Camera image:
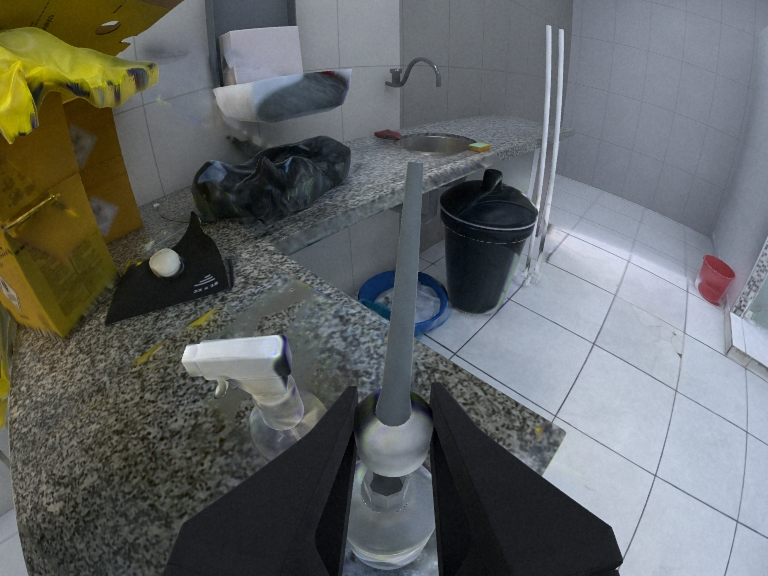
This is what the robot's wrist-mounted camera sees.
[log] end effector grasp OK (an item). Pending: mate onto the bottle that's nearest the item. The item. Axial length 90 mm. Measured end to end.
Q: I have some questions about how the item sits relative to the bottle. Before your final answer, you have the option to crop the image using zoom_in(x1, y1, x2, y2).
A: zoom_in(310, 336, 550, 576)
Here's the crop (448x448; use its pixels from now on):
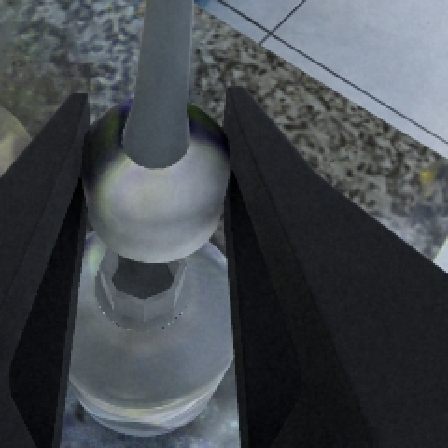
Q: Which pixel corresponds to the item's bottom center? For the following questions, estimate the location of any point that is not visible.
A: [154, 202]
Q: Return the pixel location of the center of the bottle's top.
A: [142, 265]
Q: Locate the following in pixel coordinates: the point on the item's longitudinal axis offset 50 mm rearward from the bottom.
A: [158, 30]
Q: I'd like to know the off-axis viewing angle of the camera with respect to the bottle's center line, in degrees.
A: 21°
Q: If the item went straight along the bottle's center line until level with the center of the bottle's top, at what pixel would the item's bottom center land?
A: [153, 266]
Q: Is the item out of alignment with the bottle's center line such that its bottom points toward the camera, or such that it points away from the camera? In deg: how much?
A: away, 1°
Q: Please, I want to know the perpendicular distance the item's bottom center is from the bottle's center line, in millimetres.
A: 2.5 mm
